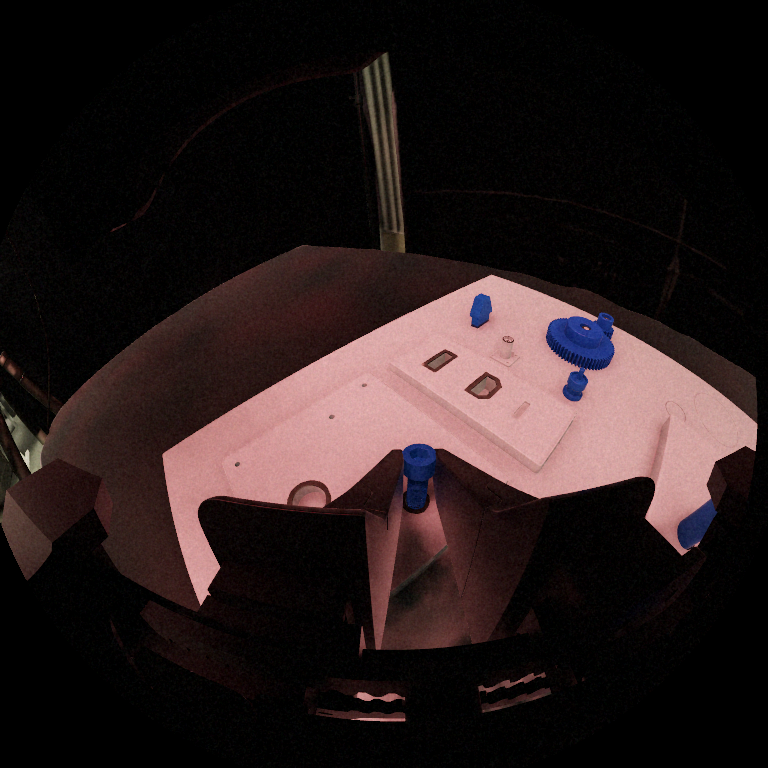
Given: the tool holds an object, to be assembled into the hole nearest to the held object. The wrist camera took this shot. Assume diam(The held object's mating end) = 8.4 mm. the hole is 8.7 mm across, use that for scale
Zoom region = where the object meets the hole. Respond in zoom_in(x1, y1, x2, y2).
zoom_in(350, 450, 450, 550)
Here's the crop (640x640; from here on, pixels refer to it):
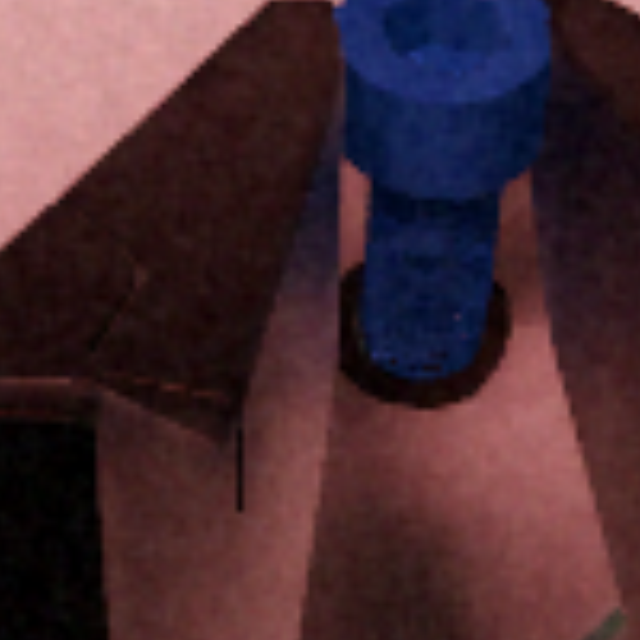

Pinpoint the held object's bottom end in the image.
(421, 332)

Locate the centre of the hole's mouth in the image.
(418, 323)

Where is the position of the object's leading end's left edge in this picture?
(359, 332)

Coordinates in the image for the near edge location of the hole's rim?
(419, 382)

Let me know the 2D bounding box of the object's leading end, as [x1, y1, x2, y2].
[359, 286, 483, 380]

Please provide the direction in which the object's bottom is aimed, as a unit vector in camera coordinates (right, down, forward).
[0.02, 0.89, 0.46]

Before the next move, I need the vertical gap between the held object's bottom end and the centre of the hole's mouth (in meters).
0.002 m

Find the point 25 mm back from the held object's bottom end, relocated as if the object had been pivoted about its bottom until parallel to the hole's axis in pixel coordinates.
(417, 159)

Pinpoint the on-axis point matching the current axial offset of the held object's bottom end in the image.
(418, 311)

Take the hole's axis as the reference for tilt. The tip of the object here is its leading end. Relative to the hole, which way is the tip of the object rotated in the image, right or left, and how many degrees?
Left, 4 degrees

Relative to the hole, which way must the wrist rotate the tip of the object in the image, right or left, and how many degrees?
Right, 4 degrees

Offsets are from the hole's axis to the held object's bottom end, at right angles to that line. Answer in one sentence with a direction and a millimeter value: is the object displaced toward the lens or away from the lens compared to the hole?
It is displaced 2 mm toward the lens.

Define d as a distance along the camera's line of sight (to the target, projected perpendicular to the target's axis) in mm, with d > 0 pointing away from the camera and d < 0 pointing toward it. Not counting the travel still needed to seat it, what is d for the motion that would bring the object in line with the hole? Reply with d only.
2

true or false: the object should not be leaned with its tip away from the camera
false

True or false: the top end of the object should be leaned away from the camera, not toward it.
False
